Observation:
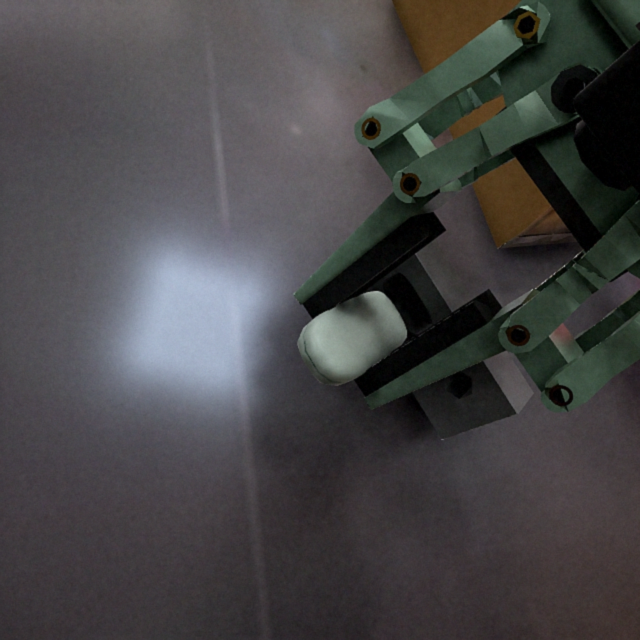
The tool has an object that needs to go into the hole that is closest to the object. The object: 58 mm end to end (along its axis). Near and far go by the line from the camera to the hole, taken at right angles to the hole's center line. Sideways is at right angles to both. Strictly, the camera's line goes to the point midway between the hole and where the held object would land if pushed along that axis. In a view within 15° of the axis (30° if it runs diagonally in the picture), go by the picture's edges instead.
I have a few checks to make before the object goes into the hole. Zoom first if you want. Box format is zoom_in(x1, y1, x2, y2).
zoom_in(250, 180, 500, 430)
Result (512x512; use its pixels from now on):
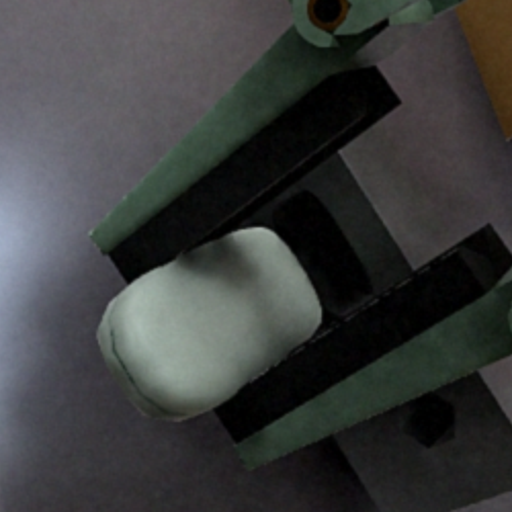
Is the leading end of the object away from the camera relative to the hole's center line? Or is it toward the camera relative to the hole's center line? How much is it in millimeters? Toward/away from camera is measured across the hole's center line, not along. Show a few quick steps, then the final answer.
Leading end at [295, 272], hole at [321, 253]
Gap along the axis ≈ 3.4 mm
Pushed straight in, it lands at [304, 266]
Its miss has a component of 21.7 px away from the camera
Scale that way ≈ 4.2 px/mm
Offset = 21.7 / 4.2 = 5.2 mm
Answer: away, 5.2 mm
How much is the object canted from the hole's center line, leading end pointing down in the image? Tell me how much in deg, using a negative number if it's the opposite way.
1
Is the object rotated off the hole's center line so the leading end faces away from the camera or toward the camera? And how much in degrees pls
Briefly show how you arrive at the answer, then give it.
Leading end at [295, 272]
50 mm back along its center line: [155, 355]
If it were straight, that would be at [137, 371]
The difference has a component of 22.3 px toward the camera
At about 4.35 px/mm, that's 22.3 / 4.35 = 5.1 mm
Its rear end leans asin(5.1 / 50) = 6° that way, so its leading end points away from the camera
Answer: away, 6 deg
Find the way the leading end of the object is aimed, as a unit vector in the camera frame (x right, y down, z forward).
[0.55, -0.27, 0.79]
